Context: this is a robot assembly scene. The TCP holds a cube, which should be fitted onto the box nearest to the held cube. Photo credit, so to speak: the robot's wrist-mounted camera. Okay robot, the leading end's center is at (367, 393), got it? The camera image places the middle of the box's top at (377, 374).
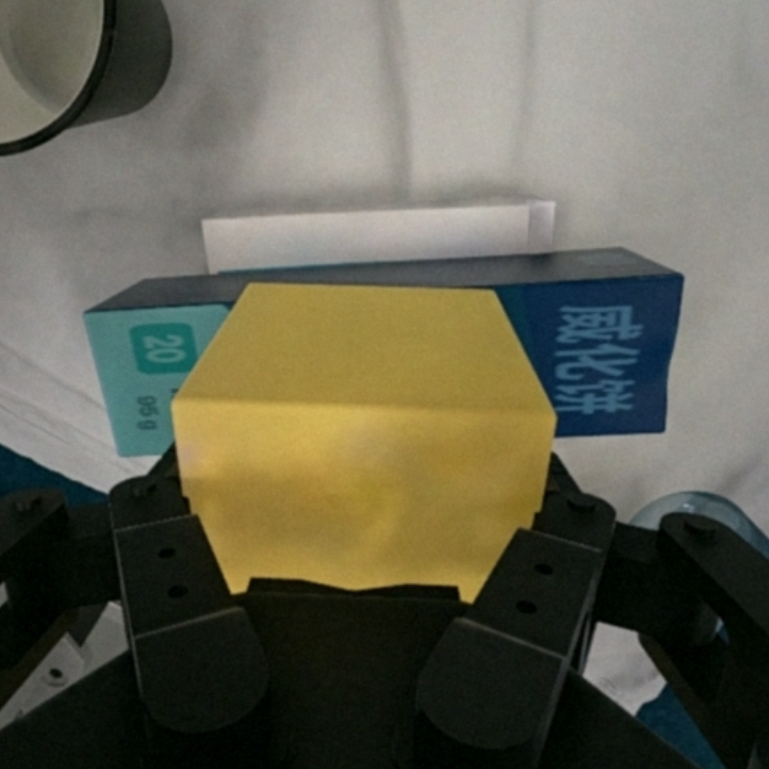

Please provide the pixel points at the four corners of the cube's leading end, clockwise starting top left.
(247, 280), (494, 288), (468, 490), (260, 482)

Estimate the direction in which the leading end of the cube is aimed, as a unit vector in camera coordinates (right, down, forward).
[0.03, -0.44, 0.90]

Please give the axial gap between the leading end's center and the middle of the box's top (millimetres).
10.7

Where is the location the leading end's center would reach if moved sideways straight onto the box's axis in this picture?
(376, 387)

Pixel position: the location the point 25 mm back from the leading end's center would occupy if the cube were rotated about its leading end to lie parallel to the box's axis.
(363, 430)

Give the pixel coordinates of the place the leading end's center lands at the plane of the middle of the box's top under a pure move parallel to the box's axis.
(368, 381)

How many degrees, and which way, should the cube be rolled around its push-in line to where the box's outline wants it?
5.7° counterclockwise.

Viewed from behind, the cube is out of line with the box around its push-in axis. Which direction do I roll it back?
Counterclockwise

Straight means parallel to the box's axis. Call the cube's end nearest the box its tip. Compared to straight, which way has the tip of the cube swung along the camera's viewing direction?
Toward the camera

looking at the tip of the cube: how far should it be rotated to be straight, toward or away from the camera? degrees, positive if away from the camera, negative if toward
+4.6°

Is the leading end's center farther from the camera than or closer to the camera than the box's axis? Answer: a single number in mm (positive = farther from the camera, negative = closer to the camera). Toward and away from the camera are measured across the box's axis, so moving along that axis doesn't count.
+2.6

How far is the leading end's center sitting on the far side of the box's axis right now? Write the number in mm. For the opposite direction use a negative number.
+2.6

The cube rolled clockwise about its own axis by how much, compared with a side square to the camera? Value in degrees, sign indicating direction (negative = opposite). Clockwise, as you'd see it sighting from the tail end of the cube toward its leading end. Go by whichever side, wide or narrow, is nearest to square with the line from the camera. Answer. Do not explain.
-1.0

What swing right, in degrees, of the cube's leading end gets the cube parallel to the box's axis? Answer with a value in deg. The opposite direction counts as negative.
+1.2

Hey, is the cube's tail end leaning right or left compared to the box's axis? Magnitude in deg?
1.2° right

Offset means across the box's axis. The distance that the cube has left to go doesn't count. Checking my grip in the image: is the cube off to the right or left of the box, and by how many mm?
Left, 2.8 mm

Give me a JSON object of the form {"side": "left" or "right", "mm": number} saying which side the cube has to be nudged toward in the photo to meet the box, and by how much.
{"side": "right", "mm": 2.8}

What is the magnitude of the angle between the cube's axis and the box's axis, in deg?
4.8
